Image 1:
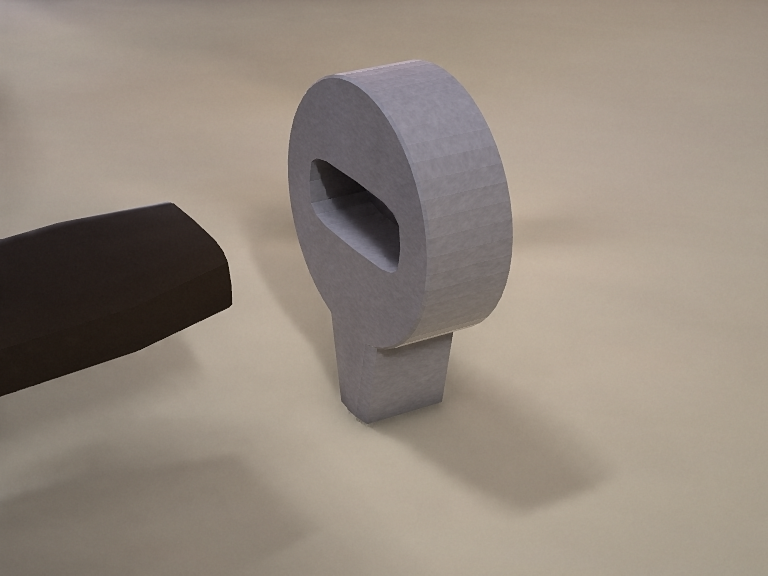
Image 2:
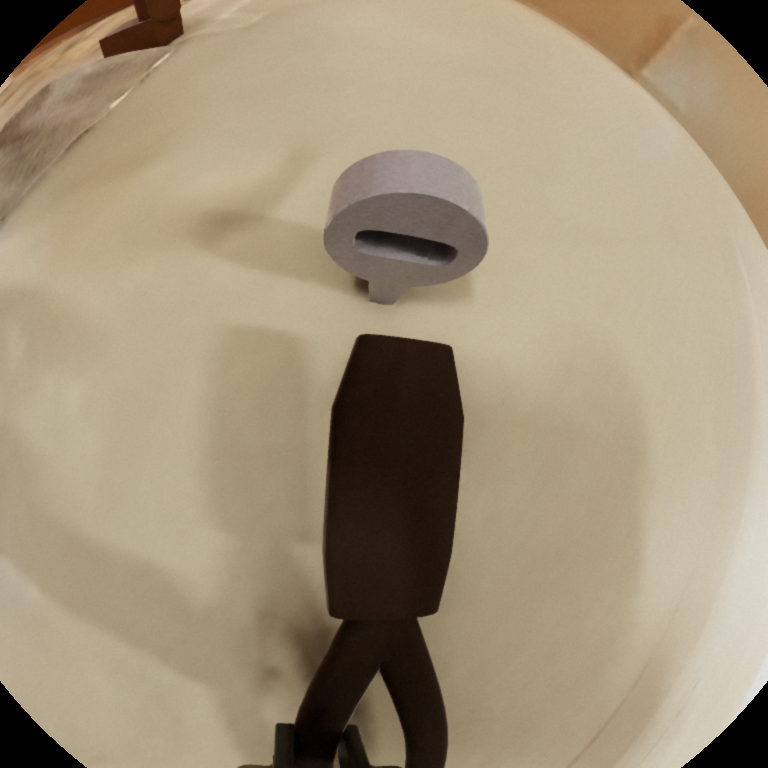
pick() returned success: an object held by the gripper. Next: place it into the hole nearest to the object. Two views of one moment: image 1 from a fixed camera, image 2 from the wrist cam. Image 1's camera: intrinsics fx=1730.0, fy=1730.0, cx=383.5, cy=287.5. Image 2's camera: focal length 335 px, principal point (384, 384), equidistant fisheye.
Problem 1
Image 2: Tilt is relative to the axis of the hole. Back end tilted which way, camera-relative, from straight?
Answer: Away from the camera.

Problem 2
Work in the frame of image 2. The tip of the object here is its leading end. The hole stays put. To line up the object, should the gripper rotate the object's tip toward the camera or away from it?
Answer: Rotate the tip 5° away from the camera.

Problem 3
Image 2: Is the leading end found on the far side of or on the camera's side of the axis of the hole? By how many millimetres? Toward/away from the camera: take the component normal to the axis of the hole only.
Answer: 0.6 mm to the far side

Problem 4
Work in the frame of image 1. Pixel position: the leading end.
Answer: (199, 252)

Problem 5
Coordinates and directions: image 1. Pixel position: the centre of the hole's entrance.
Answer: (353, 214)

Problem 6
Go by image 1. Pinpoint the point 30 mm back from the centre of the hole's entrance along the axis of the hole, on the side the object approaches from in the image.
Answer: (213, 246)

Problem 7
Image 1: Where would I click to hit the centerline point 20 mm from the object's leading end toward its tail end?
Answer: (100, 285)

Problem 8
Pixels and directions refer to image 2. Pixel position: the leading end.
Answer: (403, 342)

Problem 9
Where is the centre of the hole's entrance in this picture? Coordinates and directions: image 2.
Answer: (406, 248)

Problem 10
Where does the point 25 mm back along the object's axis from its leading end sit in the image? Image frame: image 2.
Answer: (399, 429)

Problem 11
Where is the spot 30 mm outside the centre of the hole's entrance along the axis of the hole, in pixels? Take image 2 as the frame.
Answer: (403, 332)

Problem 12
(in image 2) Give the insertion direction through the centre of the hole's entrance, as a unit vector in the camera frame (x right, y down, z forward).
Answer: [0.05, -0.98, 0.21]

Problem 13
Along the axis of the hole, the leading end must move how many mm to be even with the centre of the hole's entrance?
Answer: 32.9 mm

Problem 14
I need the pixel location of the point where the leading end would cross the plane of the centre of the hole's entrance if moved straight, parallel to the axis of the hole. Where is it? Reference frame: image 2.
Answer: (406, 249)

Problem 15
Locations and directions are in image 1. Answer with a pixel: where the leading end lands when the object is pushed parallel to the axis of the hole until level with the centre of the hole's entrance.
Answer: (353, 217)

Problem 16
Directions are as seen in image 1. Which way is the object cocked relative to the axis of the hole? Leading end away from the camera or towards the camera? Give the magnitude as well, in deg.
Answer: 1 degree towards
